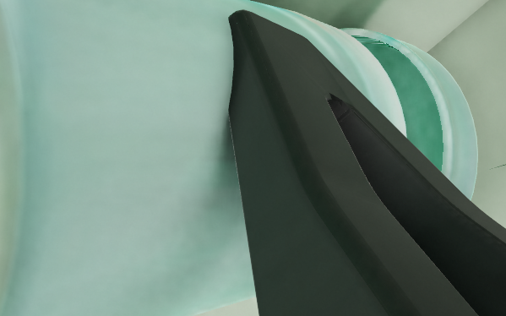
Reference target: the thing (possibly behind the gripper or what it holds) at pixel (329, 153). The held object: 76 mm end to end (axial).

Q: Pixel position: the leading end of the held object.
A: (288, 146)

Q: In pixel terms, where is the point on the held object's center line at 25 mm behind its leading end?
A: (199, 148)

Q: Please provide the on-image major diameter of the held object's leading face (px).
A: 255

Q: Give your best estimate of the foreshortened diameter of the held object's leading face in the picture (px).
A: 216

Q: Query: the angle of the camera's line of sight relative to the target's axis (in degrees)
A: 35

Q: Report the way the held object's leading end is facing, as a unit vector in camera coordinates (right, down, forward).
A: [0.49, 0.02, 0.87]

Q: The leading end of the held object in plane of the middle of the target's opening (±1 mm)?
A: no

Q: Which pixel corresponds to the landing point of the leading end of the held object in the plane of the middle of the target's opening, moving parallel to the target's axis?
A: (319, 153)

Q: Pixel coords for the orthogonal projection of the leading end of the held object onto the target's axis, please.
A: (298, 146)

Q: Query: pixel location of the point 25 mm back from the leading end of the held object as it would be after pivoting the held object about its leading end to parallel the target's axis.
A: (188, 124)

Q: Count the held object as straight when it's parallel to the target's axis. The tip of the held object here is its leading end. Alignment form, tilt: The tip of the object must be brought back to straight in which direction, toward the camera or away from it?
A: The tip must be brought back 7° toward the camera.

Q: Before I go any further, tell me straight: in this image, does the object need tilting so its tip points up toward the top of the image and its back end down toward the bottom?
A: No

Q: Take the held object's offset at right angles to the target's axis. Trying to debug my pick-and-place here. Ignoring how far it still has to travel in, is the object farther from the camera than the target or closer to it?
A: Farther

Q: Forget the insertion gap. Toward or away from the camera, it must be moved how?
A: Toward the camera
